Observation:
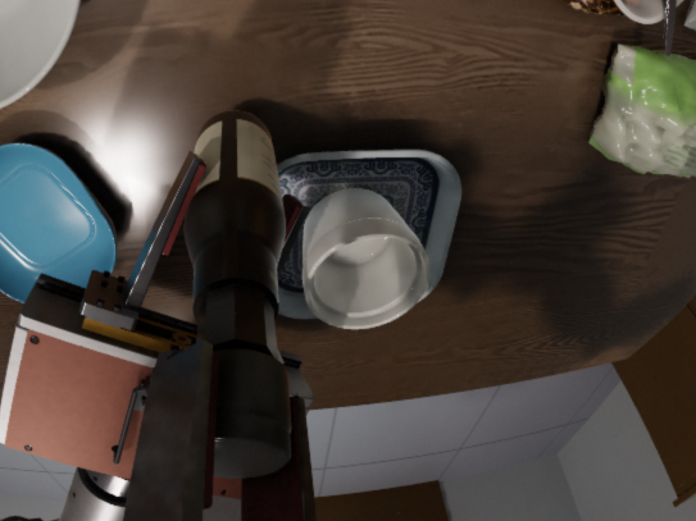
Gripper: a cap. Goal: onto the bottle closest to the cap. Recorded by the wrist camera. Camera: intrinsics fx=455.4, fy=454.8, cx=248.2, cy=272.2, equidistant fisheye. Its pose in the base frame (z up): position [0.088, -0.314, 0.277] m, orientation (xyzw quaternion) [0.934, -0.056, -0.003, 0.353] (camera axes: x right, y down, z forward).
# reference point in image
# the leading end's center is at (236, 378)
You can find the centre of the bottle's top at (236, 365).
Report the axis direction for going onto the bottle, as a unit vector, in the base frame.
[0.00, 0.00, -1.00]
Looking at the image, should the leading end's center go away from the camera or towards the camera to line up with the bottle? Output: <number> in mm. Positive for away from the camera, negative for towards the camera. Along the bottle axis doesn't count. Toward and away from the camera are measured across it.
0.3
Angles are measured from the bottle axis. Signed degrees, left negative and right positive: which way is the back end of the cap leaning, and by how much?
-2°
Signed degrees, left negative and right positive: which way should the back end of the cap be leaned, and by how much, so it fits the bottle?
+2°
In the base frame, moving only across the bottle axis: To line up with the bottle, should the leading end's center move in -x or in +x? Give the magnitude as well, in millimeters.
0.2 mm +x
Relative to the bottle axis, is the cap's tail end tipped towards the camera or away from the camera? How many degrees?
3° away
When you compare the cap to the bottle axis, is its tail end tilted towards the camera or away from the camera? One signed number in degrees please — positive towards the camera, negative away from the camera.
-3
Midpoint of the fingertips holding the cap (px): (231, 388)
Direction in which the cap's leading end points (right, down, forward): [0.00, -0.70, 0.71]
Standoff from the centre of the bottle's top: 5.3 mm
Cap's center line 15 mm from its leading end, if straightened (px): (237, 421)
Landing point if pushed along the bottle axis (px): (236, 365)
